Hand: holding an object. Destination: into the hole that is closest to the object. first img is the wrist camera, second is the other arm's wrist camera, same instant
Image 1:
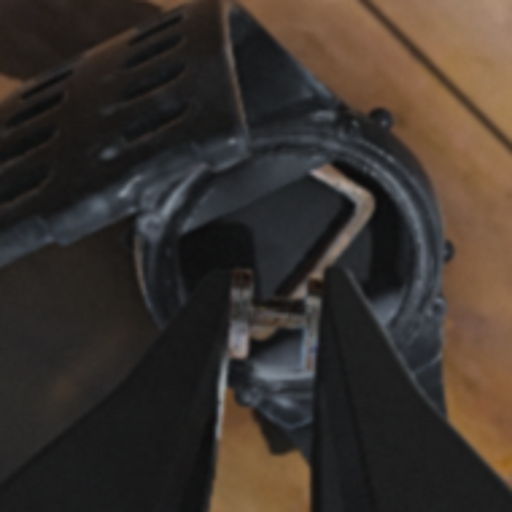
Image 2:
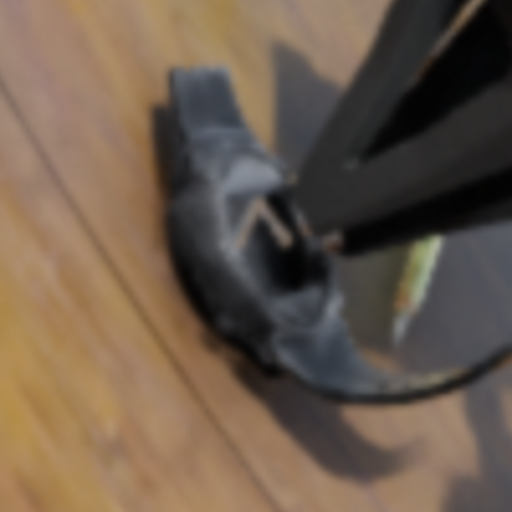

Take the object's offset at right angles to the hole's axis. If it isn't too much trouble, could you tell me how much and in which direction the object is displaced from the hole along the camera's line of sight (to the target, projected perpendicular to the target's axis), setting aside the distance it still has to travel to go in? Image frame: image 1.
2.5 mm away from the camera
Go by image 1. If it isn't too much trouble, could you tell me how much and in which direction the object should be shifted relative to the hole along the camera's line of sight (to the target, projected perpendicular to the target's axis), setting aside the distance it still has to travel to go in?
2.5 mm toward the camera
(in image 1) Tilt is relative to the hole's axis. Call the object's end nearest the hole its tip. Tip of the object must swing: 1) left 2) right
1
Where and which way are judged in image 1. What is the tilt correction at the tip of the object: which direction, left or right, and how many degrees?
Left, 7°
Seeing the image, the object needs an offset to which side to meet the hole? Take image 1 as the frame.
The right
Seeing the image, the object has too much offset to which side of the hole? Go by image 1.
The left
